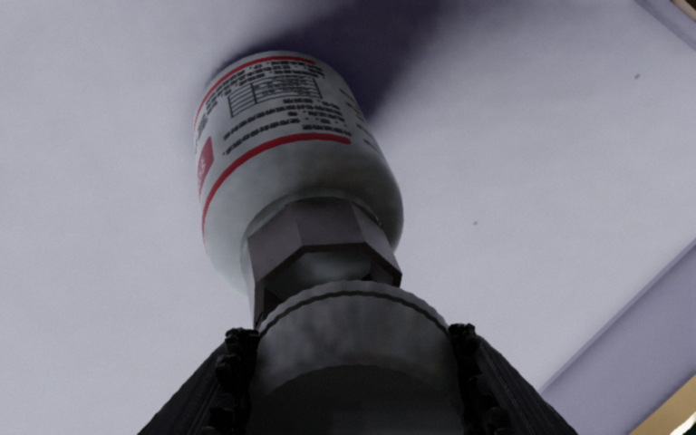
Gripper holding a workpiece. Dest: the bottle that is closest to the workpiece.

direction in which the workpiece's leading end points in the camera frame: [0.00, -0.51, 0.86]
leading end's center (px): [354, 362]
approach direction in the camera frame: [-0.22, -0.58, 0.79]
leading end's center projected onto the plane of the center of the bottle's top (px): [338, 309]
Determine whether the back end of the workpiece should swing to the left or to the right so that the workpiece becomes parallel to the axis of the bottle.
right
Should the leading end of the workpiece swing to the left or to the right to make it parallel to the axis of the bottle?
left
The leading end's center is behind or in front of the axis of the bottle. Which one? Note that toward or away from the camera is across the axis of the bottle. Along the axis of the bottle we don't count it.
behind
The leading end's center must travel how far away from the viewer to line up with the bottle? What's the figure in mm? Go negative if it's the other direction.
-2.2
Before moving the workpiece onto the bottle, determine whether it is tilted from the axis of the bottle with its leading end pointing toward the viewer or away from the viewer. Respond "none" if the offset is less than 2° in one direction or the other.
away
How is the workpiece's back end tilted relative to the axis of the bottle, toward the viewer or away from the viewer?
toward
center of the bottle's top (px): [327, 302]
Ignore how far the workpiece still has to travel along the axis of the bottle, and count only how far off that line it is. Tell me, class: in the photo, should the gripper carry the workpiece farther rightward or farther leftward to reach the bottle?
It should carry it farther leftward.
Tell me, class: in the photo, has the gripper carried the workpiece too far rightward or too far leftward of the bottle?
It has carried it too far rightward.
